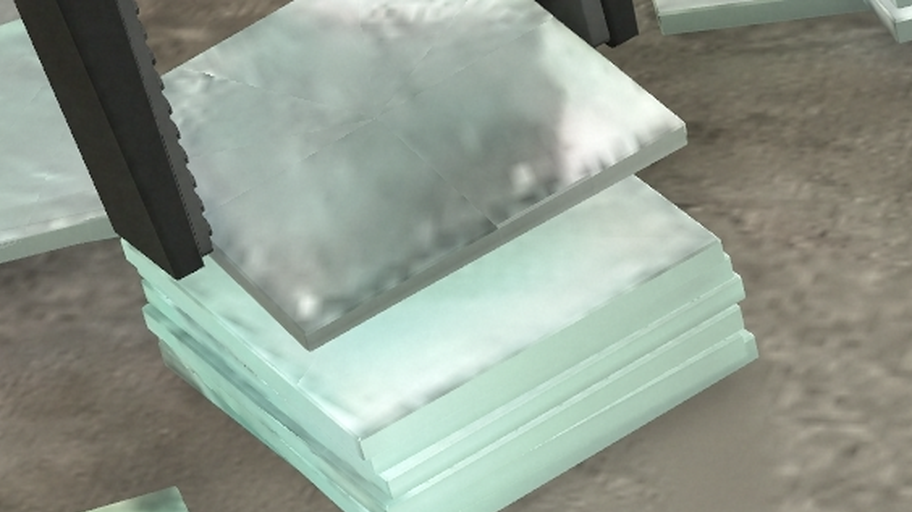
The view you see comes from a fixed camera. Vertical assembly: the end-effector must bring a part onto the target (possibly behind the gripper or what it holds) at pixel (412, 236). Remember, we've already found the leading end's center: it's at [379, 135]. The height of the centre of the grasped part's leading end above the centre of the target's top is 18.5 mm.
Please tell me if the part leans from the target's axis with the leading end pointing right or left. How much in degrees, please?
Left, 2°
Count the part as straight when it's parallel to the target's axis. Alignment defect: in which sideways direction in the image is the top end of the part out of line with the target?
Right
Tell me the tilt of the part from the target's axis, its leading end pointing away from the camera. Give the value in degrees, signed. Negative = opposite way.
+4
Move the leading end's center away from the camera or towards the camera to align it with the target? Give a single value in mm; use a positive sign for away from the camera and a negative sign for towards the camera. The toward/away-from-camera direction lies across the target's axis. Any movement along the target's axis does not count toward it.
+0.2
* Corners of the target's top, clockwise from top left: [118, 236], [468, 50], [722, 235], [350, 442]
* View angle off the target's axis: 56°
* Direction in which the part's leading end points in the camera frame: [0.17, 0.75, 0.64]
